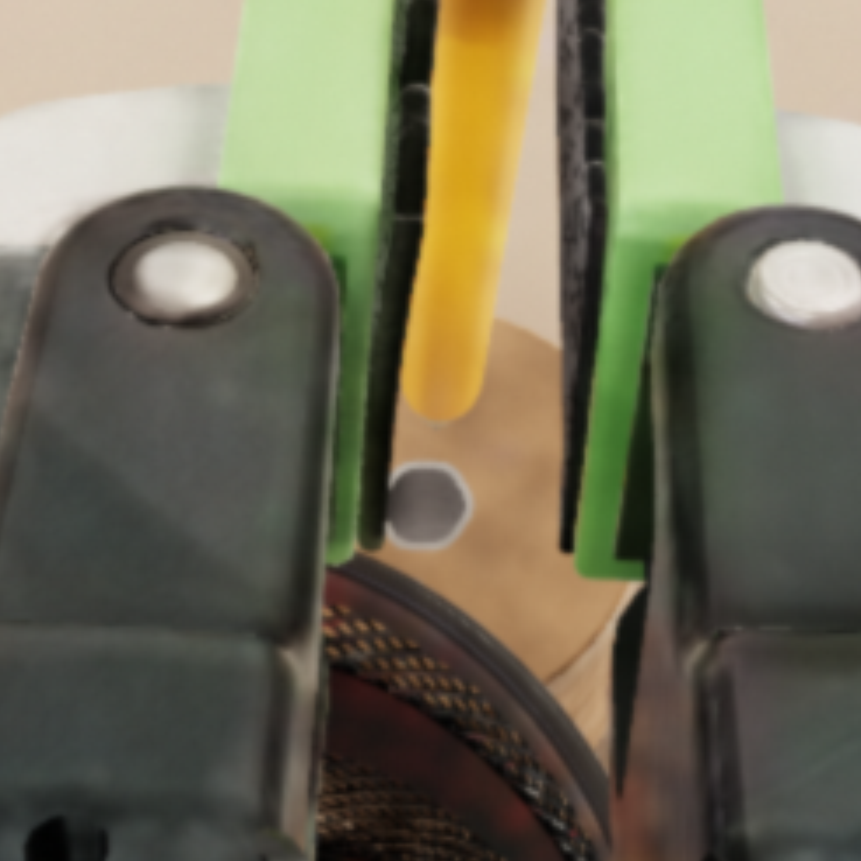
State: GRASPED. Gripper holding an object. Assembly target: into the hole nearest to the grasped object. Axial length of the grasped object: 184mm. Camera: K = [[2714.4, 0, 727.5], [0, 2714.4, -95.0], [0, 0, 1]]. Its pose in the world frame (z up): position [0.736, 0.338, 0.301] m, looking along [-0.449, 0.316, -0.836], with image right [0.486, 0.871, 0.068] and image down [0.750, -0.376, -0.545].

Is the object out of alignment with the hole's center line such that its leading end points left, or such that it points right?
left
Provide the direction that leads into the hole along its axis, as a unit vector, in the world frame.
[0.00, 0.00, -1.00]
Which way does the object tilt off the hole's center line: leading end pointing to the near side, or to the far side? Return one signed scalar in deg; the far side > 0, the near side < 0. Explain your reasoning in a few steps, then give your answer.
If it were straight, the object would be seen about 22° from end-on
It's seen about 13° from end-on
Its rear end leans 22 - 13 = 9° to the near side, so its leading end points to the far side
Final answer: 9
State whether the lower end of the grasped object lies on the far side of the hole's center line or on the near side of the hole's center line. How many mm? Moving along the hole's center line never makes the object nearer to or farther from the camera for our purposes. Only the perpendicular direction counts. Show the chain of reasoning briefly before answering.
Leading end at (436, 426), hole at (424, 505)
Gap along the axis ≈ 3.0 mm
Pushed straight in, it lands at (437, 438)
Its miss has a component of 65.4 px to the far side
Scale that way ≈ 9.54 px/mm
Offset = 65.4 / 9.54 = 6.9 mm
Final answer: far side, 6.9 mm
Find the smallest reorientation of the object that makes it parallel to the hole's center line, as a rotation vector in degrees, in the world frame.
[-2, -10, 0]
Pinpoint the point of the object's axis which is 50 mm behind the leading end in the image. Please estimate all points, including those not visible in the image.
(451, 289)
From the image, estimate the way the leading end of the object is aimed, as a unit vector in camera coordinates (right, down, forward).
[-0.12, 0.40, 0.91]
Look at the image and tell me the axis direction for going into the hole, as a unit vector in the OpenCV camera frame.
[-0.07, 0.54, 0.84]
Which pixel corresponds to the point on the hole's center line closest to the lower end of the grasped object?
(423, 494)
